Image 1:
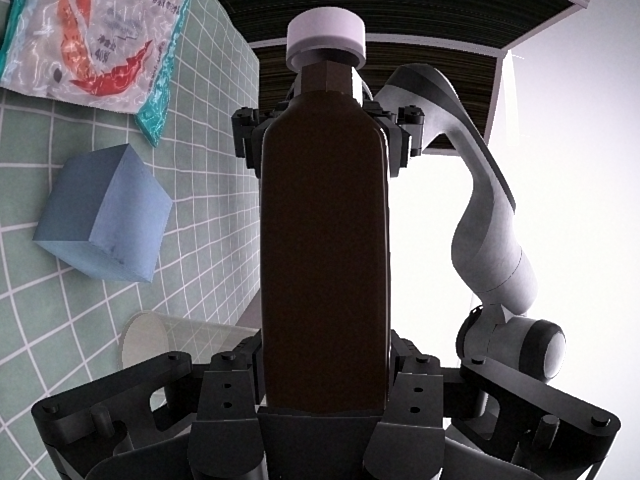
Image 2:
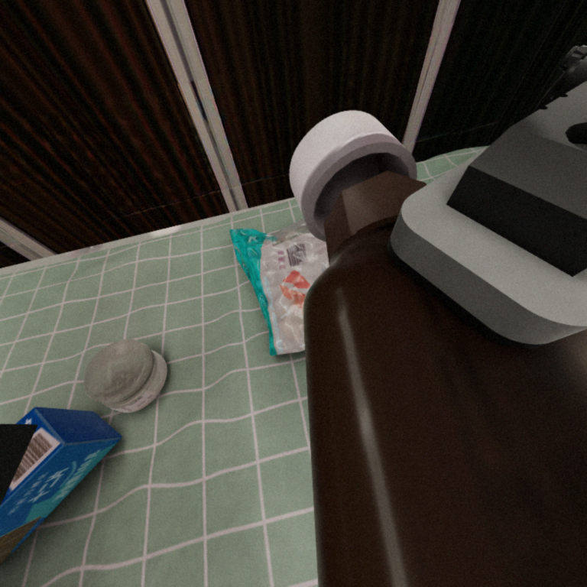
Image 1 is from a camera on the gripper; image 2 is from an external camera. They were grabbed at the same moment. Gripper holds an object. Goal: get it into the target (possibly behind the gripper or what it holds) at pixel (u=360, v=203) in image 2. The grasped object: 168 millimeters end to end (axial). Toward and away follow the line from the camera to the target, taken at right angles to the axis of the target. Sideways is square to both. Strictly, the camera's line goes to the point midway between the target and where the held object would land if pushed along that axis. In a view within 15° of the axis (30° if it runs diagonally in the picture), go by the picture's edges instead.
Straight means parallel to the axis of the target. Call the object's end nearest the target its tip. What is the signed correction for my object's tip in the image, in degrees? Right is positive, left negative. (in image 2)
-11°
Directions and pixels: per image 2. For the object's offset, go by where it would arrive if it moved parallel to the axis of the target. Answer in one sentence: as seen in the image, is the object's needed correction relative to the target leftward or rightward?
Its needed correction is leftward.
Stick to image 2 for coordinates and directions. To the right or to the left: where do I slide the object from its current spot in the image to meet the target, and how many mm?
To the left, 1 mm
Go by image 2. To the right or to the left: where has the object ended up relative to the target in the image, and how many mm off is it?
To the right, 1 mm
